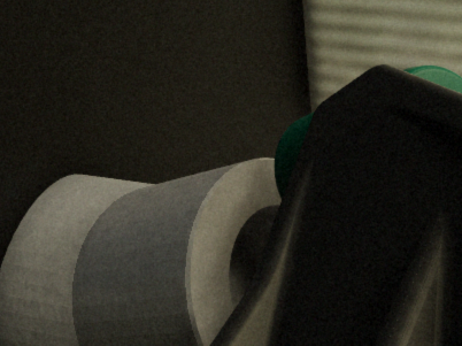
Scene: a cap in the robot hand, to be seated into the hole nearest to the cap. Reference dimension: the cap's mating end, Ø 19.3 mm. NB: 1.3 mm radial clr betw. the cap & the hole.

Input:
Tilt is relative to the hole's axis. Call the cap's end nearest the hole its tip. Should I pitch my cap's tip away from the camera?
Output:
No.
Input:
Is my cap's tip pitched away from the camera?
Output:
Yes.
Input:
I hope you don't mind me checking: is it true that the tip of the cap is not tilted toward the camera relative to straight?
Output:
Yes
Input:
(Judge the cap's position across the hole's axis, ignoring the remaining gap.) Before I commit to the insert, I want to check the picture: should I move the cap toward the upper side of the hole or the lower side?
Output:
Move it toward the lower side in the picture.
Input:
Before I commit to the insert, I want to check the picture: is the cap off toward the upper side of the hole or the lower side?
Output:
It's off toward the upper side in the picture.
